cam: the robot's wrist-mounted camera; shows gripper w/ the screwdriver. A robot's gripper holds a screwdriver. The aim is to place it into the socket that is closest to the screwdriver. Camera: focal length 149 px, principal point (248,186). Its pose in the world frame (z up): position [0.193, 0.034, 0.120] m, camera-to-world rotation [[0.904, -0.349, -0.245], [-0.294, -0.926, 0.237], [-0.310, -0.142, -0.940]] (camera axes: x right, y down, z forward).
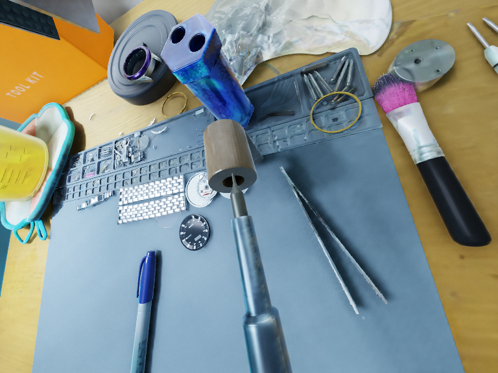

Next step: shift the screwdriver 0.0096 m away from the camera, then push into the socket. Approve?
No. Swing the screwdriver's tail end 6 deg toward the camera, pivoting on its leading end. Then make that move, and guide it straight in.

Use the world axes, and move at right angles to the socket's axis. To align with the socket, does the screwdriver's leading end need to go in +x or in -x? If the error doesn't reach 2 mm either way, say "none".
-x

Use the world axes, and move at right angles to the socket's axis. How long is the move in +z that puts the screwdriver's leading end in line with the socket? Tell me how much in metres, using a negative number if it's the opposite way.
-0.0085

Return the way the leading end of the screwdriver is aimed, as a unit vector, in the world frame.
[0.04, 0.99, -0.14]

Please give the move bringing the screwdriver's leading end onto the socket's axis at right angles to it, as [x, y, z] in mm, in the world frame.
[-3.9, -2.1, -8.5]

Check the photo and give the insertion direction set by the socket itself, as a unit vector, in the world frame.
[0.00, 0.97, -0.24]

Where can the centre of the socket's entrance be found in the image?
(233,181)

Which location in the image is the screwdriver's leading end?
(232,173)

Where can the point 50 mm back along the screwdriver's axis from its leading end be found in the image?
(263,329)

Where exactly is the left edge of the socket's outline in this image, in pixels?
(222,183)

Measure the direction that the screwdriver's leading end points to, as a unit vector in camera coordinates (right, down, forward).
[-0.21, -0.91, 0.36]

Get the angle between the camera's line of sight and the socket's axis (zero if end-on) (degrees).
60 deg

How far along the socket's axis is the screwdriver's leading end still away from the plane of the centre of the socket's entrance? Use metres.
0.0017 m

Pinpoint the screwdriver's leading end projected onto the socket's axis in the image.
(234,184)

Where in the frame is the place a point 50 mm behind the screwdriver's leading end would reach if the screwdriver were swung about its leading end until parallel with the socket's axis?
(265,339)

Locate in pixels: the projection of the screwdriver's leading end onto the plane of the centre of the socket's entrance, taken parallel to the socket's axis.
(232,170)
